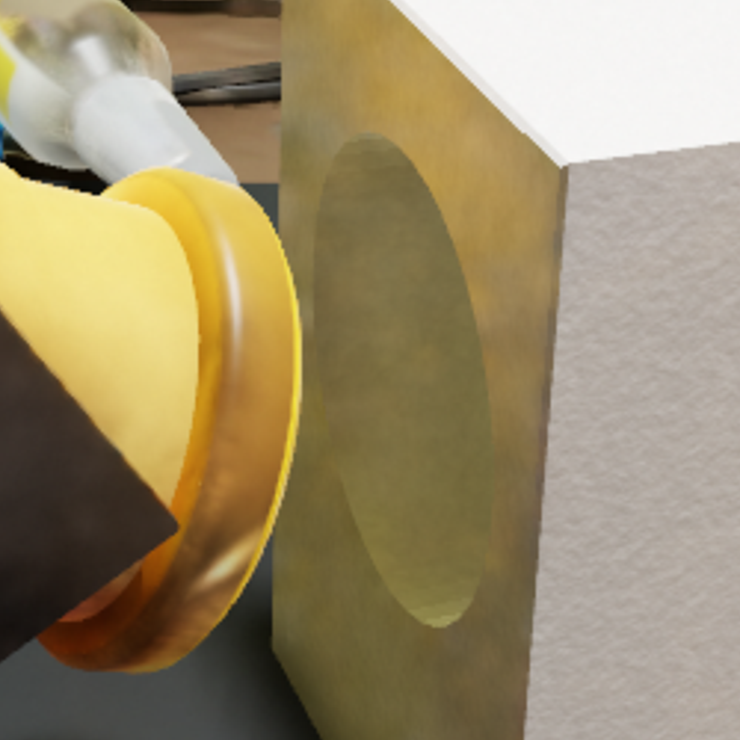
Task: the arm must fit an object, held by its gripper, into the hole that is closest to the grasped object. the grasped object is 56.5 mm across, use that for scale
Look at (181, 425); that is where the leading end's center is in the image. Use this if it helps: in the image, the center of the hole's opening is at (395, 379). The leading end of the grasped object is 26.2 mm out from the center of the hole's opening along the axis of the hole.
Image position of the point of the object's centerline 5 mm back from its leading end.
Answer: (142, 418)
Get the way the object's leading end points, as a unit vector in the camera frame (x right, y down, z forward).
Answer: [0.79, 0.18, 0.58]
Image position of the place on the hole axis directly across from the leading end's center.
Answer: (179, 414)
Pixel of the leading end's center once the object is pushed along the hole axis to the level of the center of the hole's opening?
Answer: (397, 389)
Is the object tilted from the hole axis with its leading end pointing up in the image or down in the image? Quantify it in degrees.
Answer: down, 17°
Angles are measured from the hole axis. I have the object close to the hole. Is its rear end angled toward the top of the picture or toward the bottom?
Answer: Top
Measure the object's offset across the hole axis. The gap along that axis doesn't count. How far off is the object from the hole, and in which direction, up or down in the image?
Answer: 1.2 mm down
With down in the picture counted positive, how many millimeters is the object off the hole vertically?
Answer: 1.2 mm
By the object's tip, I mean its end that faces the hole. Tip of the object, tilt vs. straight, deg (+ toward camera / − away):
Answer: -15°
